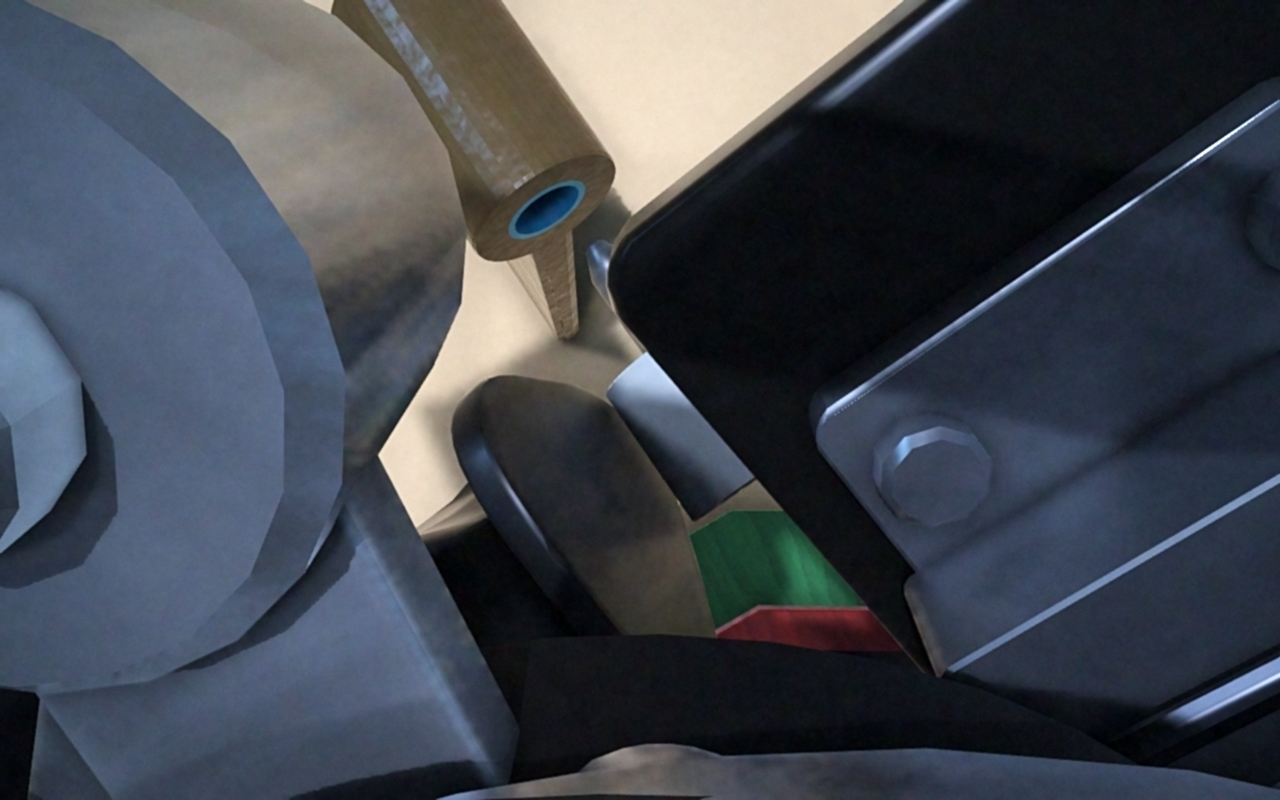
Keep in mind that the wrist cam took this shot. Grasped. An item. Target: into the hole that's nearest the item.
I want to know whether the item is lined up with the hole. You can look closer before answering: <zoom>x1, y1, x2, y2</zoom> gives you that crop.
<zoom>480, 120, 690, 330</zoom>
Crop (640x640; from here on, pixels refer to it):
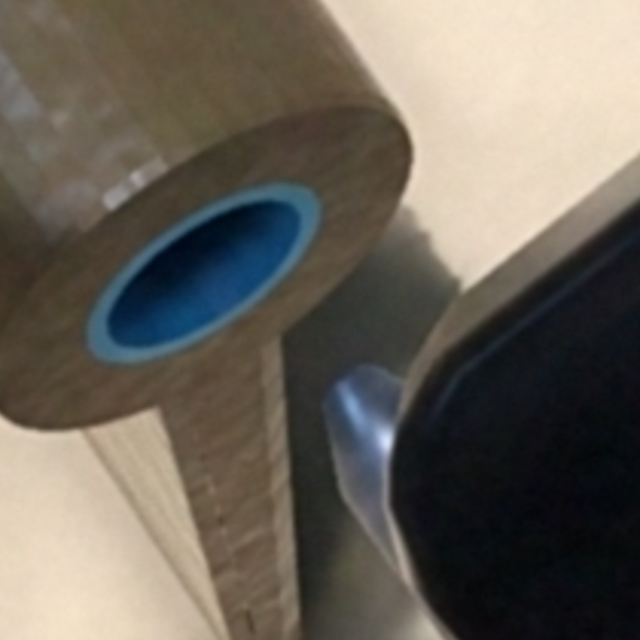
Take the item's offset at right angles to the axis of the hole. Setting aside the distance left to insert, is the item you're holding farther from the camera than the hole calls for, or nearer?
Farther
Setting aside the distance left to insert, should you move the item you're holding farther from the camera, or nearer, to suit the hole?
Nearer
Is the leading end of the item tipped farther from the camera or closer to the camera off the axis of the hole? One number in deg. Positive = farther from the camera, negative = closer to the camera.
-4
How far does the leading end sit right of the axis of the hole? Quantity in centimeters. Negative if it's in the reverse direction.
0.25
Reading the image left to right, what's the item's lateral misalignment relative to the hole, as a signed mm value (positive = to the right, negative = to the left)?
+2.5 mm
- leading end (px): [346, 380]
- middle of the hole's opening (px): [204, 275]
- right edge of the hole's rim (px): [298, 210]
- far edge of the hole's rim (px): [230, 311]
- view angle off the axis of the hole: 67 deg
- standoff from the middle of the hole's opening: 0.62 cm
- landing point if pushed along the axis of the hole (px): [271, 270]
